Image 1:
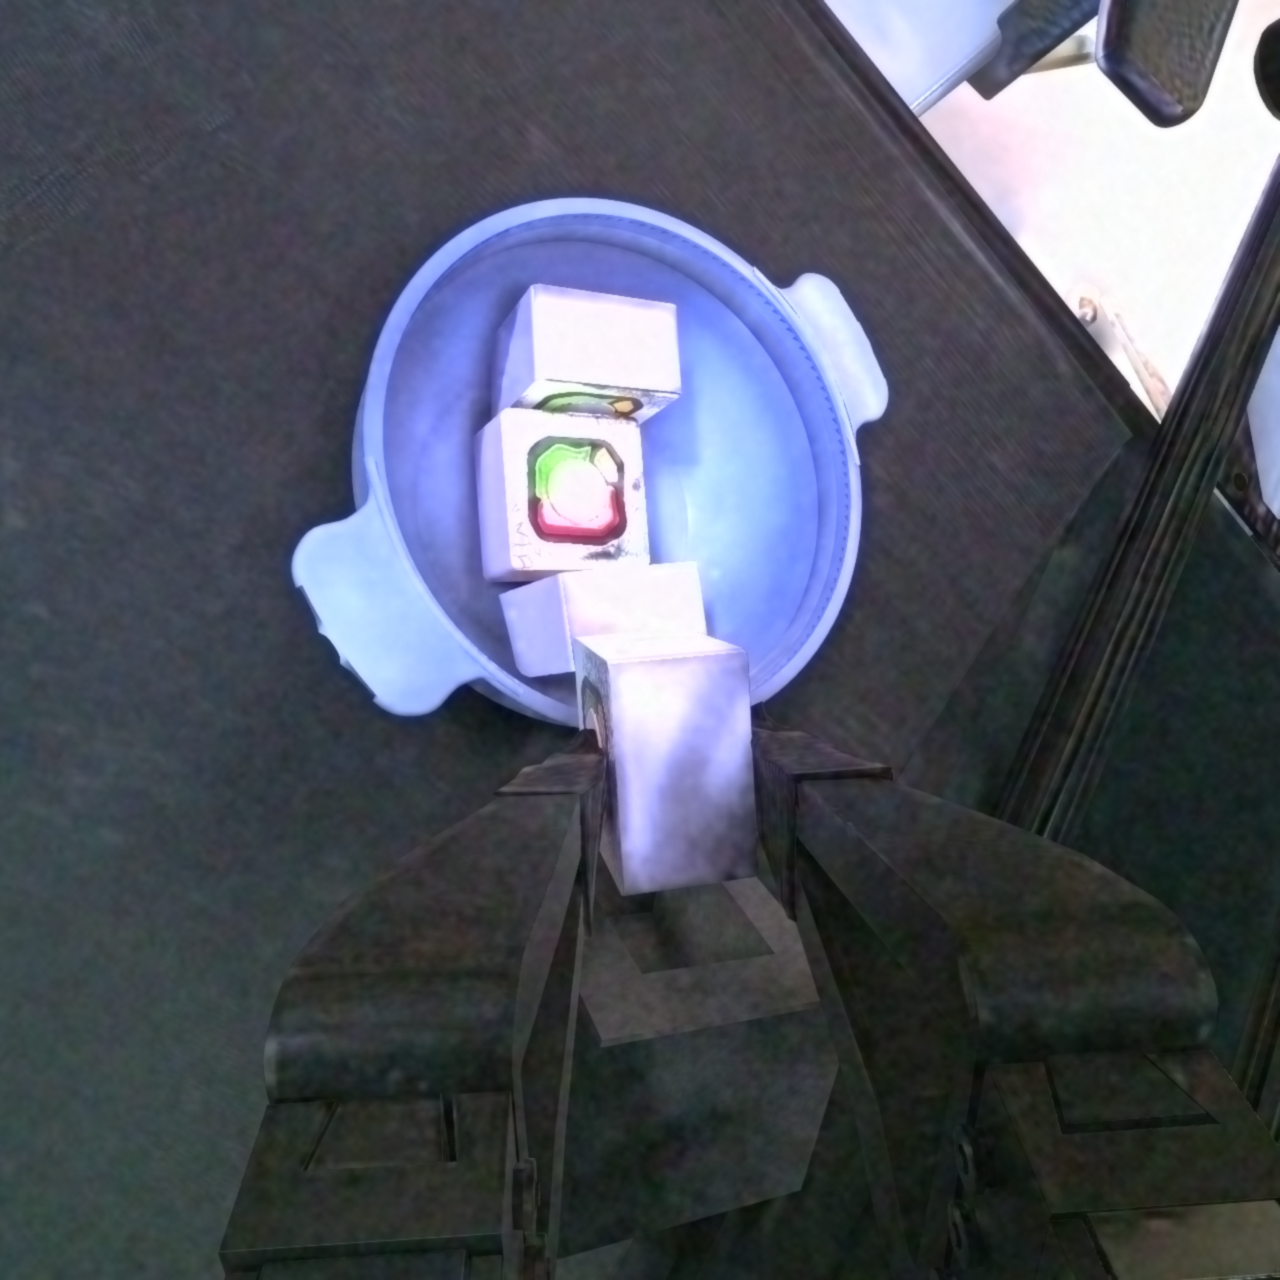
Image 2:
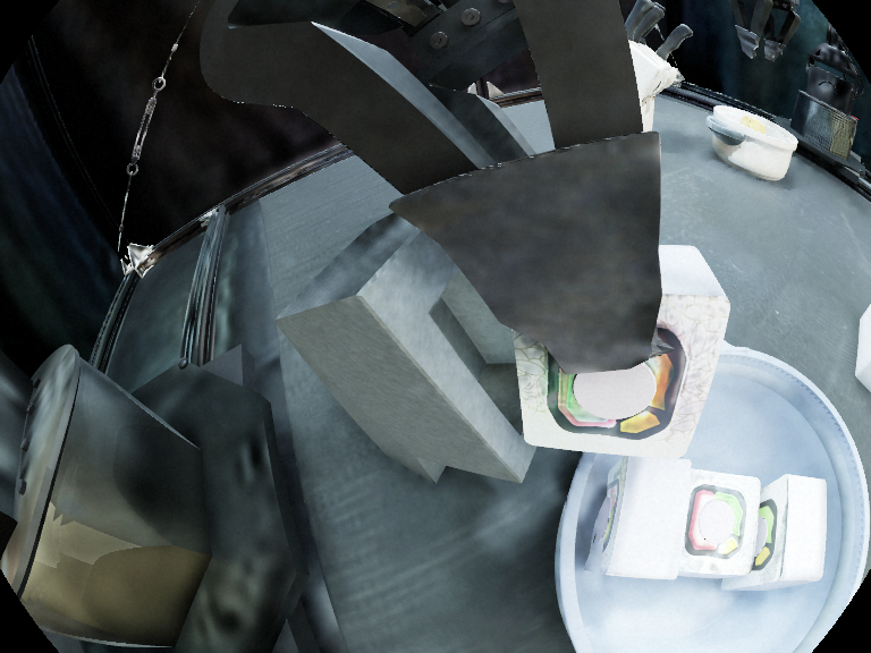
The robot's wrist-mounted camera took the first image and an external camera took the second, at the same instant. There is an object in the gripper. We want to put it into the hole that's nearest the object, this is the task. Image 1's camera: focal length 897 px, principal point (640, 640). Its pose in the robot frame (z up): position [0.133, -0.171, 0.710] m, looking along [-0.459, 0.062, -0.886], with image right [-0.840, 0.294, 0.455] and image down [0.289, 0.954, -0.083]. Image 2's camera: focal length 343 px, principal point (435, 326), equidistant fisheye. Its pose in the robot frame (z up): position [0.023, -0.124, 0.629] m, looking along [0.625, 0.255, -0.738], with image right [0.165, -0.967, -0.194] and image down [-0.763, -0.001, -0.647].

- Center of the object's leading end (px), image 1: (663, 849)
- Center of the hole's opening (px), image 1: (658, 886)
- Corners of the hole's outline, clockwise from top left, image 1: (556, 828), (672, 820), (777, 953), (639, 974)
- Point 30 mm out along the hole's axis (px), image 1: (690, 734)
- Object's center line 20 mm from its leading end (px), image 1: (656, 738)
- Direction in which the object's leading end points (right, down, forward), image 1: [0.06, 0.99, 0.12]
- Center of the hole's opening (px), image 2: (503, 343)
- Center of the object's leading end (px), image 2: (530, 348)
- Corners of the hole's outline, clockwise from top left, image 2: (480, 238), (550, 361), (519, 437), (426, 314)
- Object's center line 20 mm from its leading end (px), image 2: (622, 353)
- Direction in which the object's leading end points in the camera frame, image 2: [-0.88, -0.03, 0.48]
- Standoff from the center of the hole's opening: 6 mm
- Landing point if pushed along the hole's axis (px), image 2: (505, 349)
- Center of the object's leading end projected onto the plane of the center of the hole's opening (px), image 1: (657, 880)
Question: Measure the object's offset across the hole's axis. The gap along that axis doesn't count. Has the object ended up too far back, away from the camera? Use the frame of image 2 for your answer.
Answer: Yes
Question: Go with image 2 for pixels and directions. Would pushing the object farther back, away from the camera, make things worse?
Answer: Yes
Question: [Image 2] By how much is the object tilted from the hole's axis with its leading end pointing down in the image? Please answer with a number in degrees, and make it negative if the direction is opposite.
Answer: -6.1
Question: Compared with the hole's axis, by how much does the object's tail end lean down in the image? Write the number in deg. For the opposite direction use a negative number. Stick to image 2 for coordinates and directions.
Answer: 6.1
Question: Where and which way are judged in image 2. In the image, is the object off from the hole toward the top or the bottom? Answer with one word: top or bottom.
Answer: bottom
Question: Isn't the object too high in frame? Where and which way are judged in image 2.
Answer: No
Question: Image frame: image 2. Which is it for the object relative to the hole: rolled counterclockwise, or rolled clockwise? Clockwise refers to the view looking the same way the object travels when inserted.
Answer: Clockwise
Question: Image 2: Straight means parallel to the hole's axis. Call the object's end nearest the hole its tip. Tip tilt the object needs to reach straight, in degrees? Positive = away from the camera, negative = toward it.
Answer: +16.9°
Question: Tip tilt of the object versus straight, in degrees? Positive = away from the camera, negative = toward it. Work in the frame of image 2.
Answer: -16.9°
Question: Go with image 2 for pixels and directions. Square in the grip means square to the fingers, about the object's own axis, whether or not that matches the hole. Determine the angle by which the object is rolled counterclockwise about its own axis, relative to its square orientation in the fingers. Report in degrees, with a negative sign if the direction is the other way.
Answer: 10.3
